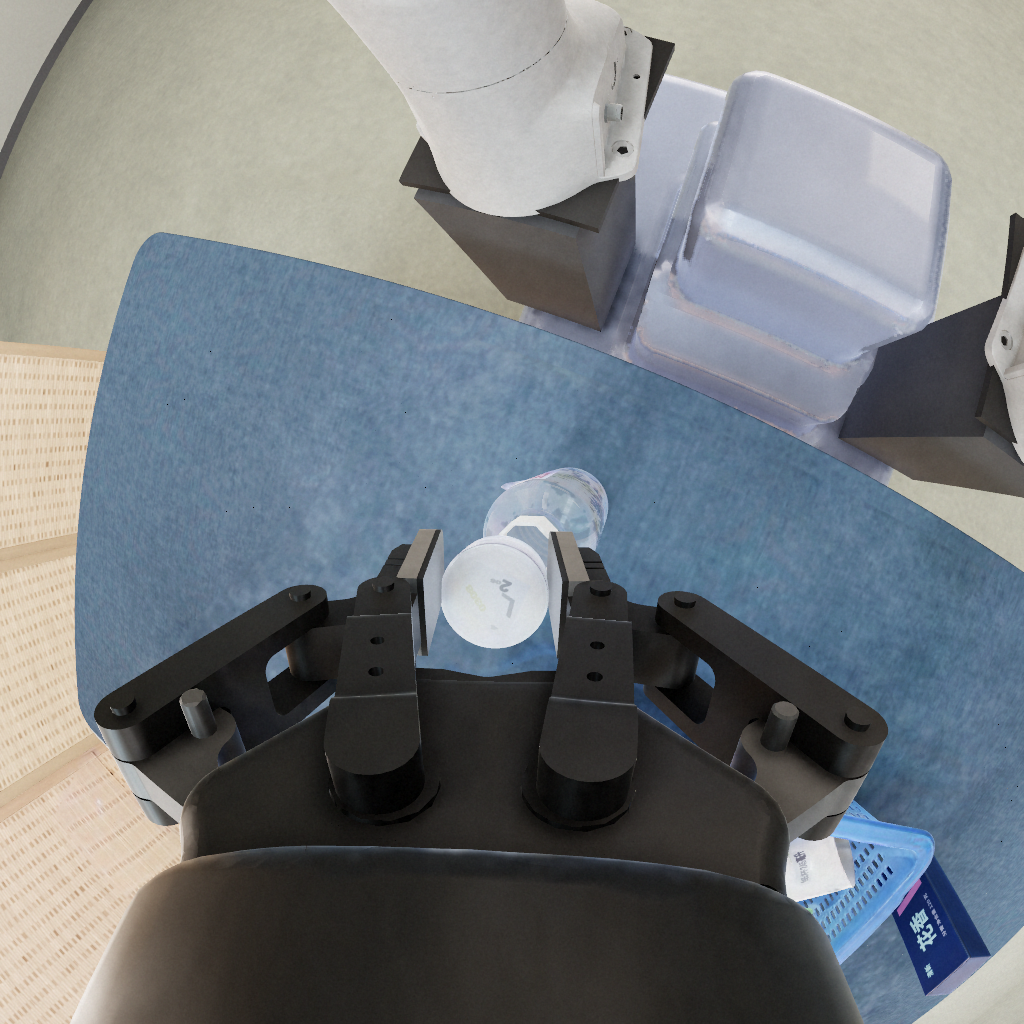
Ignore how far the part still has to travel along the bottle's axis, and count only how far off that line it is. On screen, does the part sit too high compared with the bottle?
No

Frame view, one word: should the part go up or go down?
up

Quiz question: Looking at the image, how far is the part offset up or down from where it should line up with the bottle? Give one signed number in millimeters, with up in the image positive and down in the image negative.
-3 mm

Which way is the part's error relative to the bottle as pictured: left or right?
Left

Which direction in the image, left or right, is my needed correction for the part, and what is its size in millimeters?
Right, 1 mm

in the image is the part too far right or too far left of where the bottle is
too far left

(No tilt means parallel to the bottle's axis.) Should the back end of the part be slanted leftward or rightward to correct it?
It should be slanted leftward.

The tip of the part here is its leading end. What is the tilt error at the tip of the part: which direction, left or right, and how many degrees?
Left, 8.9°

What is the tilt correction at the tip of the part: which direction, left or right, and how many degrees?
Right, 8.9°

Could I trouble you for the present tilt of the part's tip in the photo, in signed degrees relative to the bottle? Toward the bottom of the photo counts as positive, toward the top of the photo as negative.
+3.8°
